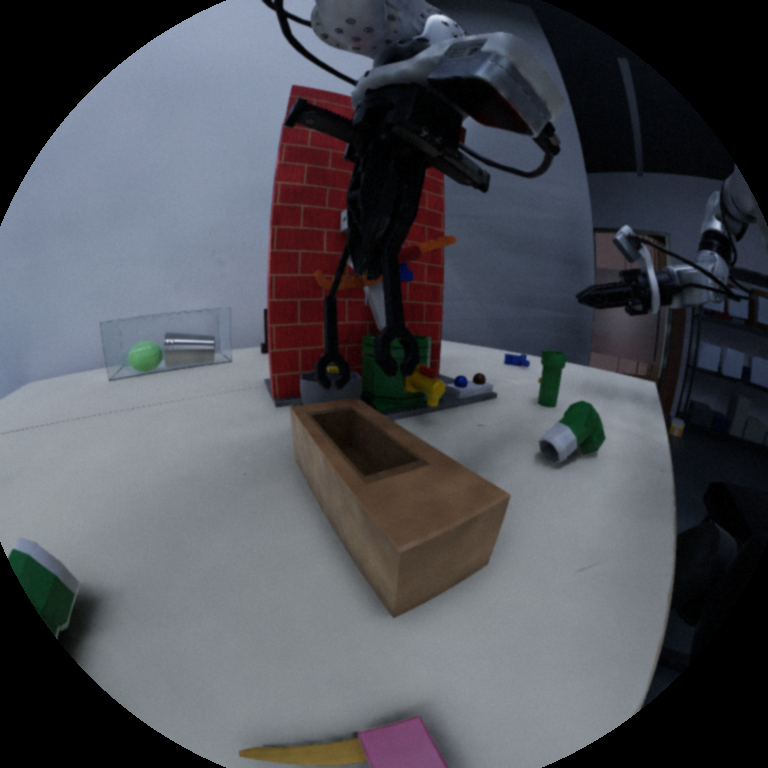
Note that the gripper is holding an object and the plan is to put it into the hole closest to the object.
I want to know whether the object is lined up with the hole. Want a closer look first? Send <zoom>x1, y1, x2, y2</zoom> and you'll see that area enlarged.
<zoom>230, 210, 620, 600</zoom>
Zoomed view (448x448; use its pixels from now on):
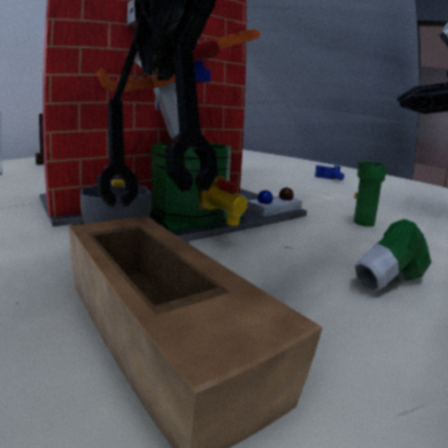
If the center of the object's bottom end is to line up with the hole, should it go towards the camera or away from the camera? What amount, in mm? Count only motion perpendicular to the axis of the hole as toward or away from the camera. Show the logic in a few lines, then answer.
Bottom at (150, 200), hole at (145, 258)
Gap along the axis ≈ 19.6 mm
Pushed straight in, it lands at (150, 243)
Its miss has a component of 14.8 px away from the camera
Scale that way ≈ 0.96 px/mm
Offset = 14.8 / 0.96 = 15.4 mm
So: Towards, 15.4 mm
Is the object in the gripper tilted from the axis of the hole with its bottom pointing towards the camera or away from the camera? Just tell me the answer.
Towards
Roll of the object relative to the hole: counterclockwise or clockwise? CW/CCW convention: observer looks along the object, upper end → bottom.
Counterclockwise
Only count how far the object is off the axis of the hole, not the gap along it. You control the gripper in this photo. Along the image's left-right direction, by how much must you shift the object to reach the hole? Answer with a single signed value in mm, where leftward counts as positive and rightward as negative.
+2.3 mm
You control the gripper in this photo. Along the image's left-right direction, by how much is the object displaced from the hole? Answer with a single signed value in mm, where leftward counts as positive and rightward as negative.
-2.3 mm
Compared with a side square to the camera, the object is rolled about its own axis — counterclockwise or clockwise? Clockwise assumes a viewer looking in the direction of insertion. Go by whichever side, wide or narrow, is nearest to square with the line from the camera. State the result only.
Counterclockwise
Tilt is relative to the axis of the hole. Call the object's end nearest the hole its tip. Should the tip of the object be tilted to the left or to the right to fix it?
The tip should be tilted to the left.
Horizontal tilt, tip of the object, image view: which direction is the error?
Right
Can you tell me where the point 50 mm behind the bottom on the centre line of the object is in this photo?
(144, 91)
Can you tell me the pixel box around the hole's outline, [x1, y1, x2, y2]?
[93, 228, 218, 305]
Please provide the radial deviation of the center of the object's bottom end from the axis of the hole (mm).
15.7 mm
